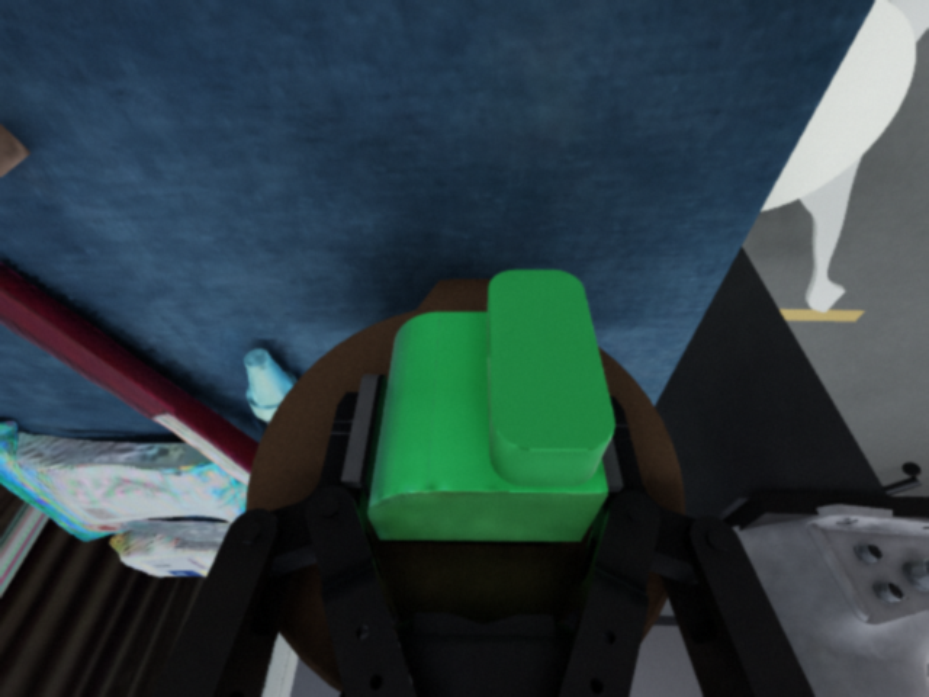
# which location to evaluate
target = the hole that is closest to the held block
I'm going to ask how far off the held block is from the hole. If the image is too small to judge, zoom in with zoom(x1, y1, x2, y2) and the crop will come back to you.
zoom(290, 207, 780, 697)
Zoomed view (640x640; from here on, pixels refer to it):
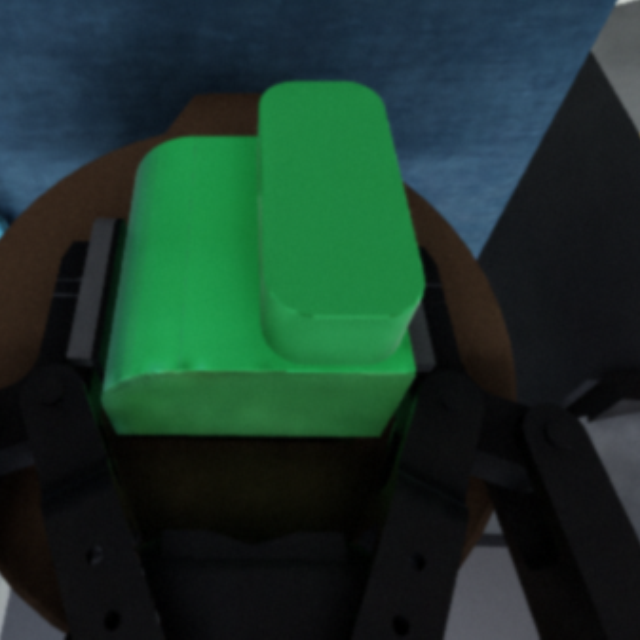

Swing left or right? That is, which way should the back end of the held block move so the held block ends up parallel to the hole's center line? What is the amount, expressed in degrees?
0 degrees

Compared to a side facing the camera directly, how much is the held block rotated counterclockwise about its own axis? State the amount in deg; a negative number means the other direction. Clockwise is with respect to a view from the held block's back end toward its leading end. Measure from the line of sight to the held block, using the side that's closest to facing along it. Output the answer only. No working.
1

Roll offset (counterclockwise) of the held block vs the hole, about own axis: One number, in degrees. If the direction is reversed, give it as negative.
1

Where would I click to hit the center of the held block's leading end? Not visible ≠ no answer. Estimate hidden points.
(246, 316)

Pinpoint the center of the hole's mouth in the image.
(226, 319)

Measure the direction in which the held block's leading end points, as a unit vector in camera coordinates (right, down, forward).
[0.02, 0.65, 0.76]

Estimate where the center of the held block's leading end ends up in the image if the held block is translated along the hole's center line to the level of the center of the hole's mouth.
(246, 319)

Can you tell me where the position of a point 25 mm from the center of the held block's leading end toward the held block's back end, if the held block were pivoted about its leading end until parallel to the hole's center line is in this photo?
(247, 266)

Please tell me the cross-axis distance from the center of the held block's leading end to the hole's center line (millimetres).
5
